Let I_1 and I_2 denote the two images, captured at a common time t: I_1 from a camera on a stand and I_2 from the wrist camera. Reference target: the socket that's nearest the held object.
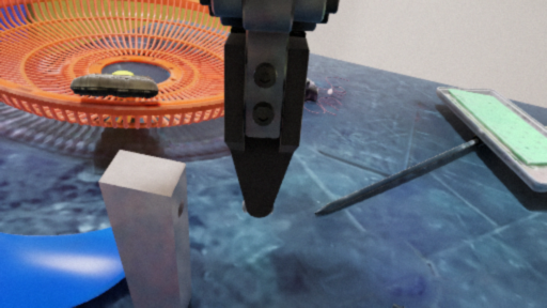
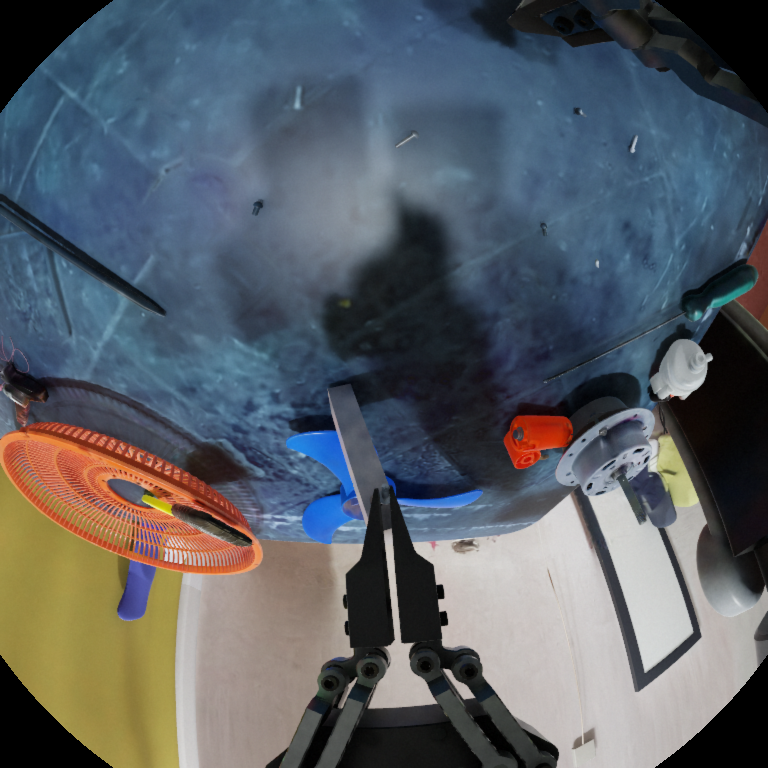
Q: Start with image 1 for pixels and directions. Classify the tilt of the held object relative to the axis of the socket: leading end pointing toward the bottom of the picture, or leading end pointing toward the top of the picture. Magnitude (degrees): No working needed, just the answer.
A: Up, 2°
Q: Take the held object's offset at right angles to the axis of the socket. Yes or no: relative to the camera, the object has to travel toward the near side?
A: No
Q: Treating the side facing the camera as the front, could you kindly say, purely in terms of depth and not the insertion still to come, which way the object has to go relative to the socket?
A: Toward the back
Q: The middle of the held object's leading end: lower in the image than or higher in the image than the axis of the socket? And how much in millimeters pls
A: Higher, 6.2 mm
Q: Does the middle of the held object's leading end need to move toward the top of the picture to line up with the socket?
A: No
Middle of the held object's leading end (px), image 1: [242, 202]
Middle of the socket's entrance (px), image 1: [181, 208]
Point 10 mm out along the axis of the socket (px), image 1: [208, 213]
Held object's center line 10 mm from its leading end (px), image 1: [271, 209]
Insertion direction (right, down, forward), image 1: [-0.98, -0.20, 0.03]
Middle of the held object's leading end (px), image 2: [385, 499]
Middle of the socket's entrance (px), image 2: [376, 500]
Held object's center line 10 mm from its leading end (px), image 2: [385, 487]
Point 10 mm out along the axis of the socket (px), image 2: [376, 490]
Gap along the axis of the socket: 21.9 mm
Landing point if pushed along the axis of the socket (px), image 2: [384, 519]
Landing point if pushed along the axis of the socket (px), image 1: [179, 189]
